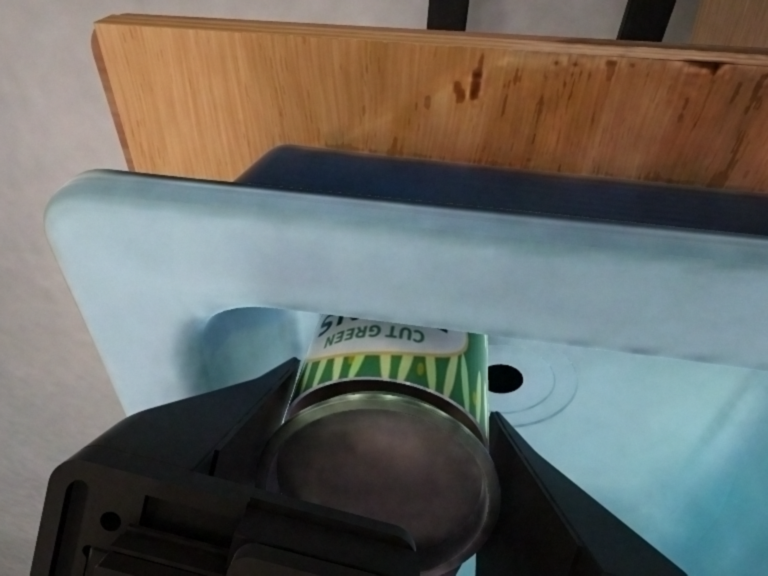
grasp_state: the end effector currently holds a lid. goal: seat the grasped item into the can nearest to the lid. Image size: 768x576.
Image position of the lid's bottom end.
(378, 474)
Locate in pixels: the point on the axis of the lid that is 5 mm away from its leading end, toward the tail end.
(377, 488)
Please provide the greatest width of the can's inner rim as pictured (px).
200 px
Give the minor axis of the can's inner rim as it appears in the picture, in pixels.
114 px
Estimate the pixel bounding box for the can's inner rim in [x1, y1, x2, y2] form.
[287, 379, 485, 498]
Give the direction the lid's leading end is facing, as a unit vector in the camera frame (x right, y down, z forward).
[0.07, -0.40, 0.91]
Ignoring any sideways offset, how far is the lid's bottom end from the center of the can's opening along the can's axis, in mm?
10.3 mm
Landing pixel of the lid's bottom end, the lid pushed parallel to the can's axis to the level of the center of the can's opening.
(383, 443)
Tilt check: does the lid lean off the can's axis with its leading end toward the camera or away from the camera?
Away
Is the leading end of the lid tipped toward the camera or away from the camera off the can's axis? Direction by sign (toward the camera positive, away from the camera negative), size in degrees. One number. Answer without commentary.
-16
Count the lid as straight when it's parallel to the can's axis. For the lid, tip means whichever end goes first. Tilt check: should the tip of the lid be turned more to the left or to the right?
right
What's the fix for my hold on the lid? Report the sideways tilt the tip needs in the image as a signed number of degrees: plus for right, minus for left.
2°
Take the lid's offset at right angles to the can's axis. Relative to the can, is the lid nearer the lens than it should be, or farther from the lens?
Nearer
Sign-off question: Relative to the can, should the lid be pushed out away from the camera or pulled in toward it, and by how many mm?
Out away from the camera, 1.1 mm
